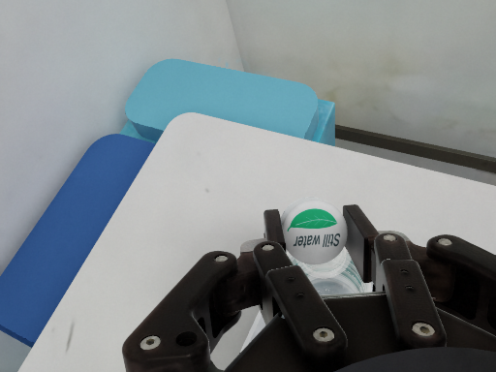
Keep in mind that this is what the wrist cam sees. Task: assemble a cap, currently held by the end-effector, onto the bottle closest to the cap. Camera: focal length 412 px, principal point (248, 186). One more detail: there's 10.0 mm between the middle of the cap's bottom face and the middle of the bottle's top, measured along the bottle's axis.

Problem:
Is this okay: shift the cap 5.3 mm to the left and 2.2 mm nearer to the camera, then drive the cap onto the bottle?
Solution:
No. That move goes the wrong way. Swing the cap's rear end 8° to the left and 31° further from the camera, pivoting on its leading end. Shift the cap 5.3 mm to the right and 2.2 mm nearer to the camera. Then slide it straight on.
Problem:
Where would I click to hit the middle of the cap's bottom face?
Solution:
(310, 228)
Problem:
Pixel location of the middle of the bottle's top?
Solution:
(321, 239)
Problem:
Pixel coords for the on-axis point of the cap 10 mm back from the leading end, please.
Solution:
(313, 231)
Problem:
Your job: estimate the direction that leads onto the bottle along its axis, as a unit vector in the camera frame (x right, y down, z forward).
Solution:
[0.18, 0.48, 0.86]
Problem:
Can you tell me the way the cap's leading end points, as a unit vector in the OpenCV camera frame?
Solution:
[0.01, -0.02, 1.00]
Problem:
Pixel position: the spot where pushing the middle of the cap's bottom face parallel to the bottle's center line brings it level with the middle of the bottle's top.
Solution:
(311, 235)
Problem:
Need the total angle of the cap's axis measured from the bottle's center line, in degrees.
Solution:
32°
